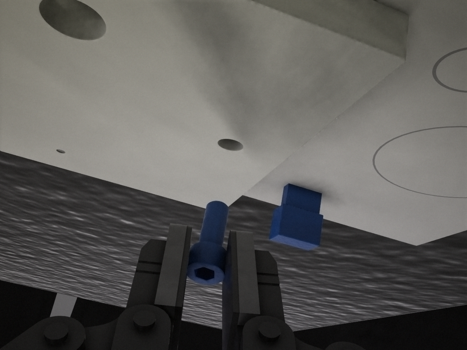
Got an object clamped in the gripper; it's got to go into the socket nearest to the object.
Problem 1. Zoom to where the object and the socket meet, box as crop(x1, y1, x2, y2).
crop(90, 130, 300, 340)
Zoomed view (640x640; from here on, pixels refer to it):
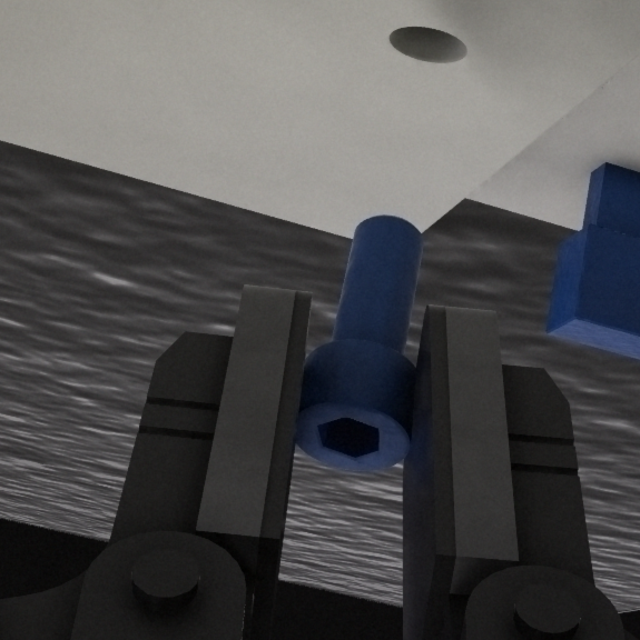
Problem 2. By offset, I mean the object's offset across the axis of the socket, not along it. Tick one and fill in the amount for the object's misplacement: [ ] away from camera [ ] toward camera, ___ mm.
Away from camera, 2 mm
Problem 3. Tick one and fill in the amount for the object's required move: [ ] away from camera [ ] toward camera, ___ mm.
Toward camera, 2 mm
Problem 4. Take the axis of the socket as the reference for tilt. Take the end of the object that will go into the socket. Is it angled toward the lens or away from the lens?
Away from the lens
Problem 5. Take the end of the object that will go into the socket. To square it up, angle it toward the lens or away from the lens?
Toward the lens
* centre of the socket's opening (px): (427, 46)
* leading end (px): (389, 235)
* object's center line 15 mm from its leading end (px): (368, 344)
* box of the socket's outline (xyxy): [390, 28, 465, 63]
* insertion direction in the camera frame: [0.18, -0.91, 0.37]
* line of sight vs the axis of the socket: 65 degrees
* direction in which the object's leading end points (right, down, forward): [0.13, -0.72, 0.69]
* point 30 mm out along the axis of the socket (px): (378, 293)
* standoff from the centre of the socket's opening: 23 mm
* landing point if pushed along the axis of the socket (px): (426, 52)
